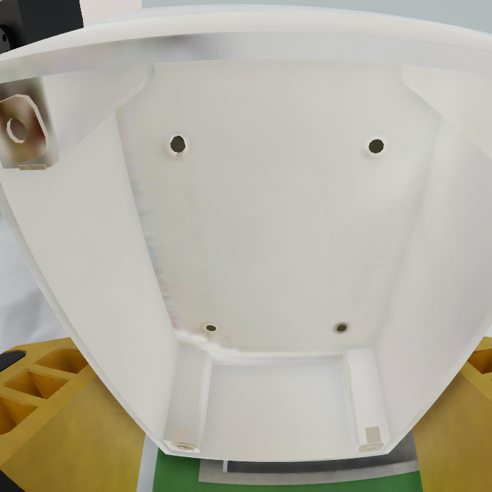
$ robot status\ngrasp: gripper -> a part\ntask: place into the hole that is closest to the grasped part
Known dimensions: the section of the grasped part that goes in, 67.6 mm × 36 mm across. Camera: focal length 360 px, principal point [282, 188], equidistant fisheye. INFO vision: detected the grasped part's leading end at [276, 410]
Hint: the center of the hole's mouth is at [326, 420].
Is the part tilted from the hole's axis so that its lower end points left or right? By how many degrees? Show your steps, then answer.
Lower end at [276, 410]
50 mm back along its center line: [276, 329]
If it were straight, that would be at [278, 327]
The difference has a component of 1.3 px left
At about 4.74 px/mm, that's 1.3 / 4.74 = 0.3 mm
Its upper end leans asin(0.3 / 50) = 0° that way
=> 0°

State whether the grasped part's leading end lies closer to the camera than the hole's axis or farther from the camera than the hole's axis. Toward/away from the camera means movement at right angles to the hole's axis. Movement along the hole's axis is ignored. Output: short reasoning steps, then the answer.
Lower end at [276, 410], hole at [326, 420]
Gap along the axis ≈ 12.2 mm
Pushed straight in, it lands at [276, 421]
Its miss has a component of 9.9 px closer to the camera
Scale that way ≈ 2.55 px/mm
Offset = 9.9 / 2.55 = 3.9 mm
=> closer

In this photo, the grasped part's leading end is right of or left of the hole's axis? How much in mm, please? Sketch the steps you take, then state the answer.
Lower end at [276, 410], hole at [326, 420]
Gap along the axis ≈ 12.2 mm
Pushed straight in, it lands at [276, 421]
Its miss has a component of 49.0 px left
Scale that way ≈ 2.87 px/mm
Offset = 49.0 / 2.87 = 17.1 mm
=> left, 17.1 mm

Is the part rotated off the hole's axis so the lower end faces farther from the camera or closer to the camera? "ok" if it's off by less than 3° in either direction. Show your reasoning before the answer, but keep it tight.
Lower end at [276, 410]
50 mm back along its center line: [276, 329]
If it were straight, that would be at [278, 327]
The difference has a component of 2.7 px closer to the camera
At about 3.91 px/mm, that's 2.7 / 3.91 = 0.7 mm
Its upper end leans asin(0.7 / 50) = 1° that way, so its lower end points farther from the camera
=> ok

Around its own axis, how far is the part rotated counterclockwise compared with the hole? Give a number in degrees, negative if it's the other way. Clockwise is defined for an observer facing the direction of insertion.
0
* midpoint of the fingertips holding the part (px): [277, 346]
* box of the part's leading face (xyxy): [165, 359, 387, 454]
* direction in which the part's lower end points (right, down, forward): [-0.01, 0.82, 0.57]
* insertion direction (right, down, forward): [-0.02, 0.83, 0.56]
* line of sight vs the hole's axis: 20°
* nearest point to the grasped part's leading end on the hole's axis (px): [331, 408]
